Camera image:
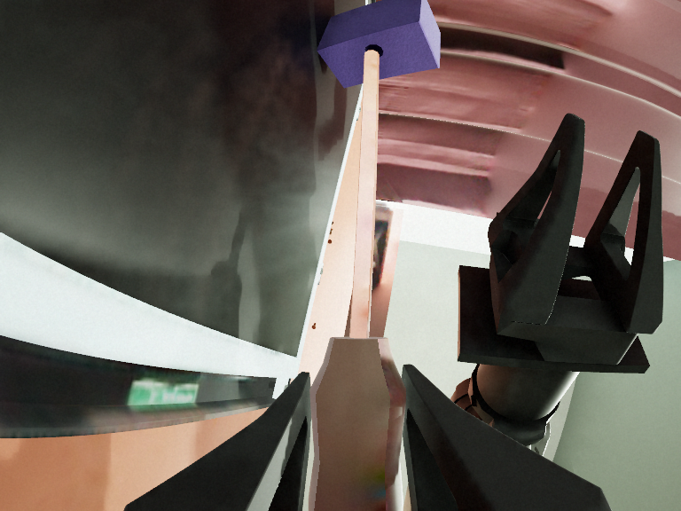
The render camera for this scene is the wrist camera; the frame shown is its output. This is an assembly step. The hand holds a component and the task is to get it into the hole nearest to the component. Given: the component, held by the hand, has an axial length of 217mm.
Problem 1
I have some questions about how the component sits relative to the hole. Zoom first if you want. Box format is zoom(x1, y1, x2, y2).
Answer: zoom(310, 0, 410, 100)
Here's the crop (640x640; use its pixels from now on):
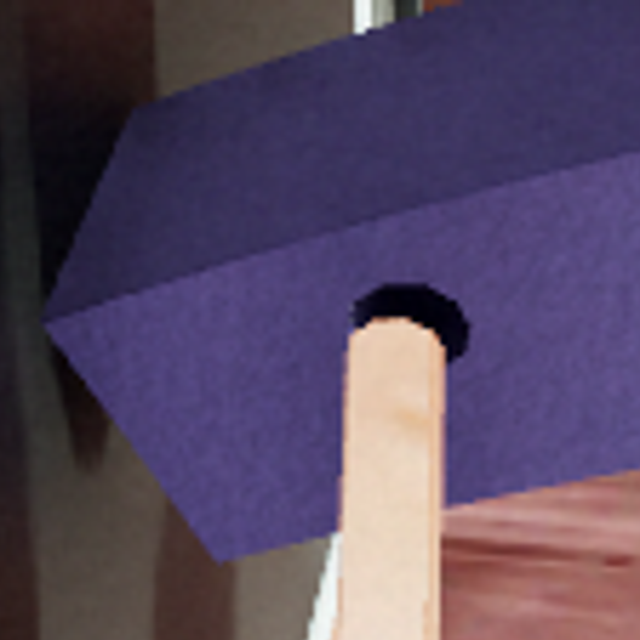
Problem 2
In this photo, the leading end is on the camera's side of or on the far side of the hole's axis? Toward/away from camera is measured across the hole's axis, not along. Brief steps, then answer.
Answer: Leading end at [394, 349], hole at [408, 329]
Gap along the axis ≈ 7.0 mm
Pushed straight in, it lands at [409, 288]
Its miss has a component of 40.2 px towards the camera
Scale that way ≈ 11.46 px/mm
Offset = 40.2 / 11.46 = 3.5 mm
Final answer: camera's side
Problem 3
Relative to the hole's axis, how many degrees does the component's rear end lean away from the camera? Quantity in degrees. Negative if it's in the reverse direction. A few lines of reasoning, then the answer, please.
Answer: Leading end at [394, 349]
10 mm back along its center line: [396, 462]
If it were straight, that would be at [370, 445]
The difference has a component of 13.6 px away from the camera
At about 11.93 px/mm, that's 13.6 / 11.93 = 1.1 mm
Its rear end leans asin(1.1 / 10) = 6° that way, so its leading end points towards the camera
Final answer: +6
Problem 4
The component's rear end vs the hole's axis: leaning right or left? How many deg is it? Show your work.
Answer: Leading end at [394, 349]
10 mm back along its center line: [396, 462]
If it were straight, that would be at [370, 445]
The difference has a component of 28.9 px right
At about 16.76 px/mm, that's 28.9 / 16.76 = 1.7 mm
Its rear end leans asin(1.7 / 10) = 10° that way, so its leading end points left
Final answer: right, 10°
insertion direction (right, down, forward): [0.20, -0.93, 0.31]
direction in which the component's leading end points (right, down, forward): [0.04, -0.98, 0.18]
